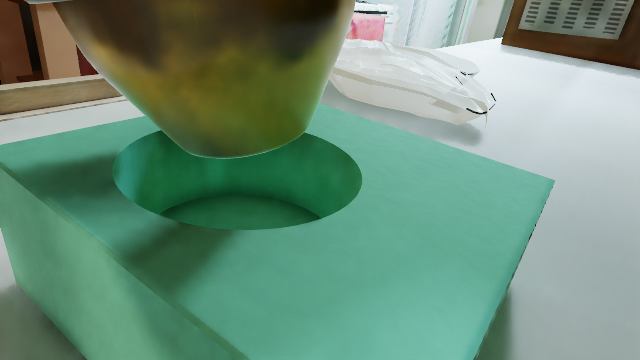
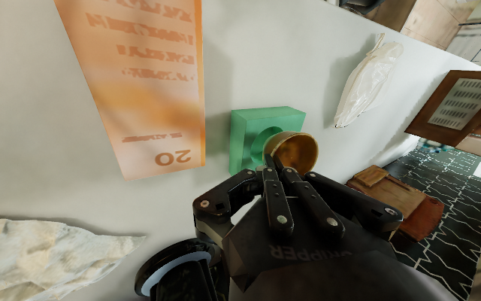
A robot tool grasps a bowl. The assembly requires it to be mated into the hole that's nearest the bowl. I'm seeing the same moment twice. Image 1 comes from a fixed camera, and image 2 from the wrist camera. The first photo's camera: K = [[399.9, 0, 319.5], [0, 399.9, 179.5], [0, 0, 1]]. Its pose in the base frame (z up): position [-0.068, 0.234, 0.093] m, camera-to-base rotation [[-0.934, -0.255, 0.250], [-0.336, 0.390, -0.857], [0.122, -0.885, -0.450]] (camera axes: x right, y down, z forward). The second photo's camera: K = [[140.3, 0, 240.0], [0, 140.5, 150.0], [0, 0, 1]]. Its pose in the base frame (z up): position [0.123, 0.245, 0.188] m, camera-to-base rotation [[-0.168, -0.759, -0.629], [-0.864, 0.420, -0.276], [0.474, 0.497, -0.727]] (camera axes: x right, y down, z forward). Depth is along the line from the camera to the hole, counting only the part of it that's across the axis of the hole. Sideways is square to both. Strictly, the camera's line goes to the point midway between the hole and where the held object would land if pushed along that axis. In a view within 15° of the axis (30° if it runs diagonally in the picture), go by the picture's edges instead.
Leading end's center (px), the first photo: (246,131)
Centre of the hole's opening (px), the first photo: (245,161)
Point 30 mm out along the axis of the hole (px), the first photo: (249,52)
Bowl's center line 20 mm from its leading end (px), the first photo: (231,60)
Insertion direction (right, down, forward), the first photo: [-0.12, 0.88, 0.45]
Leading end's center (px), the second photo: (273,146)
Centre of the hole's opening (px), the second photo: (268,146)
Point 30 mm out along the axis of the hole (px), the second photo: (281,156)
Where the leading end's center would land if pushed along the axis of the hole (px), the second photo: (270,143)
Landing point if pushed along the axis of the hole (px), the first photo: (245,154)

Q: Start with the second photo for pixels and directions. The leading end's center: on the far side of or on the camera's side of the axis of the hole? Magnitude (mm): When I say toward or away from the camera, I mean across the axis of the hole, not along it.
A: Far side, 0.9 mm

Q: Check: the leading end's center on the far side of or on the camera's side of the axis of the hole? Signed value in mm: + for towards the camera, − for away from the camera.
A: -0.9

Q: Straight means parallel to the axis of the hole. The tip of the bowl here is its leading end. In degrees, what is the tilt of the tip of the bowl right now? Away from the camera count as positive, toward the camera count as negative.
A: +13°

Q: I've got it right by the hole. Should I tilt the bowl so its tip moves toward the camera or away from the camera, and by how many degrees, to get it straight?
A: Tip toward the camera, 13°
